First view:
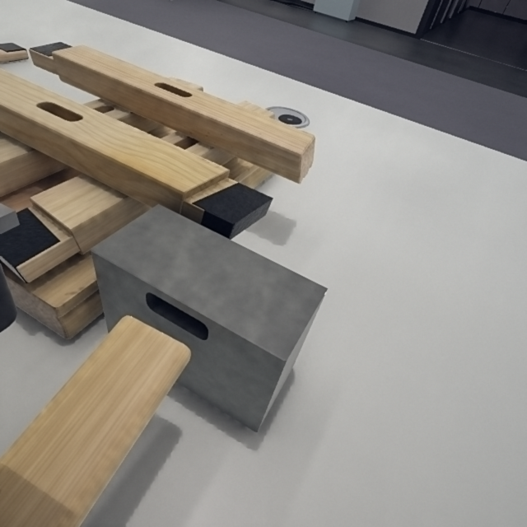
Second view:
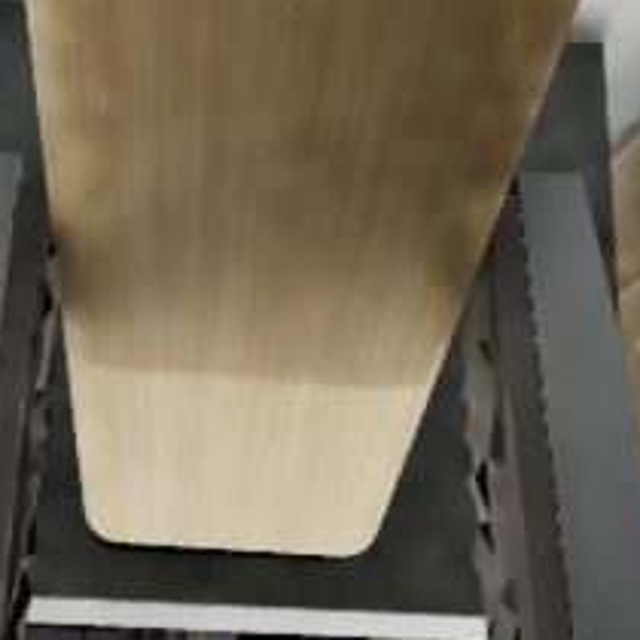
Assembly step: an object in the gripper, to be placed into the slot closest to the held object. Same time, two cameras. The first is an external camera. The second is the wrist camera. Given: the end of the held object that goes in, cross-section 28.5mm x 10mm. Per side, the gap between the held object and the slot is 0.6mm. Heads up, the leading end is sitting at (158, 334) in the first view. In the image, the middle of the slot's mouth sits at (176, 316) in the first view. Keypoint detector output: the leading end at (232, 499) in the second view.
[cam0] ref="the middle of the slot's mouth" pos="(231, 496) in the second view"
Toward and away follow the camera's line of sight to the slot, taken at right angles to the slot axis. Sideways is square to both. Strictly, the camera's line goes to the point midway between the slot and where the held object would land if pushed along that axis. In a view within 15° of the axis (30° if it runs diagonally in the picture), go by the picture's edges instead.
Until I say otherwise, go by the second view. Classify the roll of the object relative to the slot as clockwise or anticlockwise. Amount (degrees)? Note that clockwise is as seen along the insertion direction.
Clockwise, 1°
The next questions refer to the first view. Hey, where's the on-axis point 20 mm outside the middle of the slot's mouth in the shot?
(139, 354)
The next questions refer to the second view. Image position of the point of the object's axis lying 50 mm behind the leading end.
(254, 322)
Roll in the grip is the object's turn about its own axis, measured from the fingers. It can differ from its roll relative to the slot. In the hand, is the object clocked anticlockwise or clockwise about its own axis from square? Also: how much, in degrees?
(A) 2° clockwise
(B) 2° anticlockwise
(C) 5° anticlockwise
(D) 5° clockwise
A
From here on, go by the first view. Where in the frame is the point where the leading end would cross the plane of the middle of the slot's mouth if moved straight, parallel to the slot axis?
(178, 315)
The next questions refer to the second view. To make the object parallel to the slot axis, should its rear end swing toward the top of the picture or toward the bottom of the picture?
Down
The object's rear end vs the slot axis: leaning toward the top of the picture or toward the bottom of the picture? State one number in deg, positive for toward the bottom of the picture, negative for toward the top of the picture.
-8
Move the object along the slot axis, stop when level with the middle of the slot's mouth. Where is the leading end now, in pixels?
(222, 511)
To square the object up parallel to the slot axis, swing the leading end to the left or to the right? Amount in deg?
Left, 3°
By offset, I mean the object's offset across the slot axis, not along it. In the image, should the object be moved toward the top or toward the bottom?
Top
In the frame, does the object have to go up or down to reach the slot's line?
It has to go up in the frame.
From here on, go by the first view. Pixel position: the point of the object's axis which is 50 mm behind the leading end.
(49, 477)
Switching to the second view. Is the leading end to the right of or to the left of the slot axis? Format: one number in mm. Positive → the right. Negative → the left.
-1
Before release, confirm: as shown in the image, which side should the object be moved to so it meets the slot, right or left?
Right
